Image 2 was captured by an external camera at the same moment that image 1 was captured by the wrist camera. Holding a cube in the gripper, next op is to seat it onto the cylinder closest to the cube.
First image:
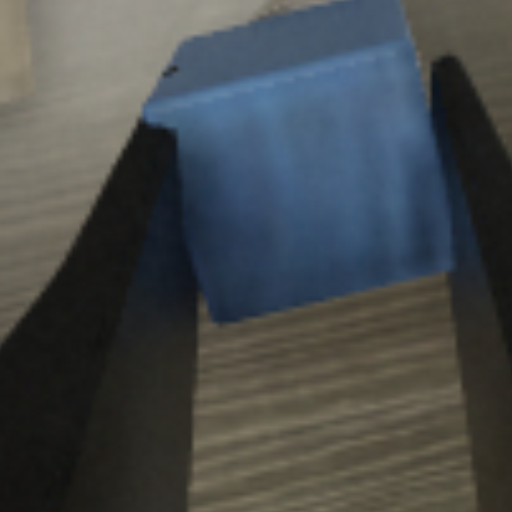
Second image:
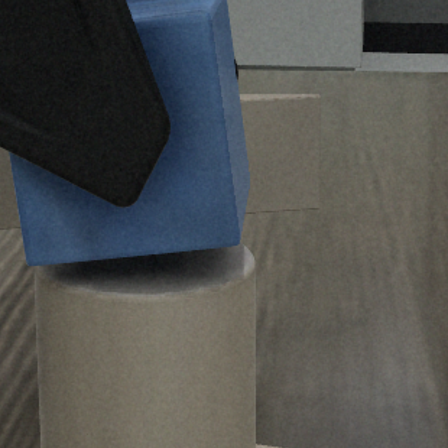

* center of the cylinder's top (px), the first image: [320, 102]
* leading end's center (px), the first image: [313, 108]
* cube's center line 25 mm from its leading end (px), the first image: [309, 175]
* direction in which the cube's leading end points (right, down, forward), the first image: [-0.03, -0.31, 0.95]
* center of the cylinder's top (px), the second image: [145, 254]
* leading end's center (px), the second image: [146, 223]
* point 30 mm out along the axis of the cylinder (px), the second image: [142, 34]
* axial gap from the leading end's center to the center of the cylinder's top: 4 mm
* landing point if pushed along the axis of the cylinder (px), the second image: [146, 252]
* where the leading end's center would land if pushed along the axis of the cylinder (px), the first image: [314, 103]
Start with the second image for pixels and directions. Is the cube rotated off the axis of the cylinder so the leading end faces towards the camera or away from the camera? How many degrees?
towards, 2 degrees
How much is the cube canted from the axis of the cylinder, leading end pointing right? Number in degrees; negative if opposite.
7
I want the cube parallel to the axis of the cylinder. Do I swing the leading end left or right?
left
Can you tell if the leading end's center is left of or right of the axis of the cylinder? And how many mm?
0 mm
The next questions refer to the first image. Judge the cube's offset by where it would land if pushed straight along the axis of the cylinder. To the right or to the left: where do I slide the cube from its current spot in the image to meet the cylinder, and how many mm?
To the right, 1 mm
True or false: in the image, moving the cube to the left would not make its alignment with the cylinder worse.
False
